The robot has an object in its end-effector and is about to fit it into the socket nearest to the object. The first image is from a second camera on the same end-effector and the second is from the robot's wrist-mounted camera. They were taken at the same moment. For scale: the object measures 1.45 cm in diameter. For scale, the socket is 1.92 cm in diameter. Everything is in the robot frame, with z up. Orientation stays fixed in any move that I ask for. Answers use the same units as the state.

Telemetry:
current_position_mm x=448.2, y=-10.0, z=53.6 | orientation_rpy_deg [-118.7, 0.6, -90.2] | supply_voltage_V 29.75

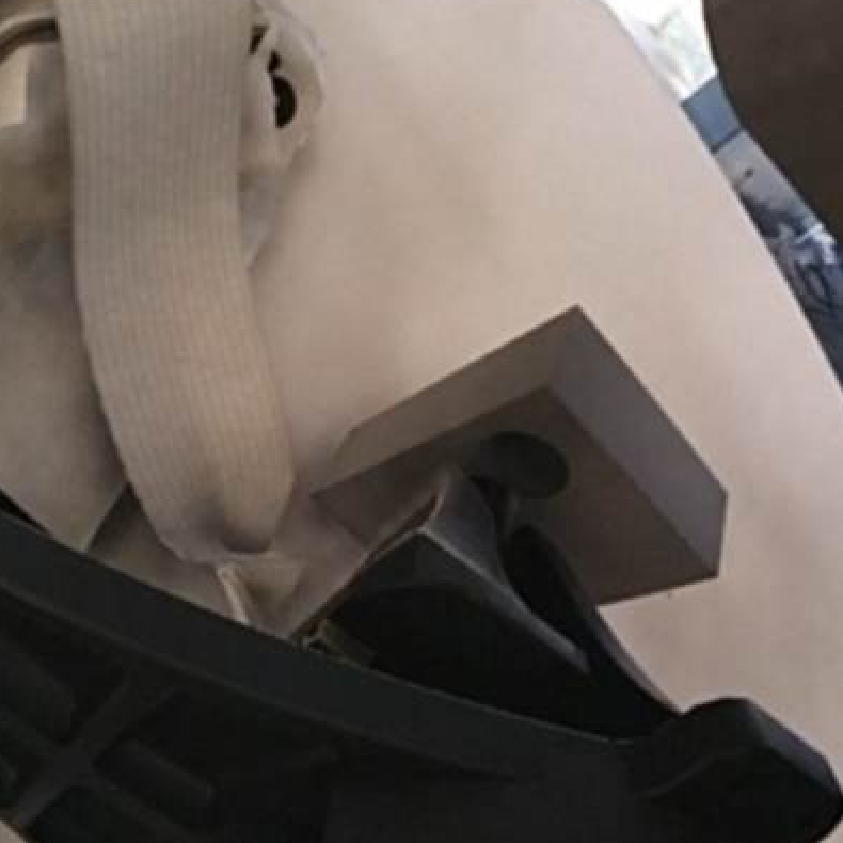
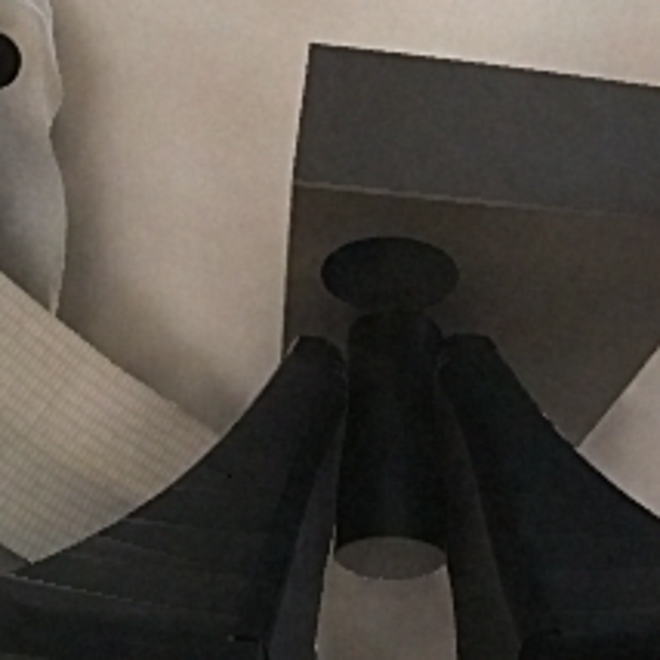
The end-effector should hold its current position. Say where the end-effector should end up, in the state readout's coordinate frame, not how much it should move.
x=448.2, y=-10.0, z=53.6
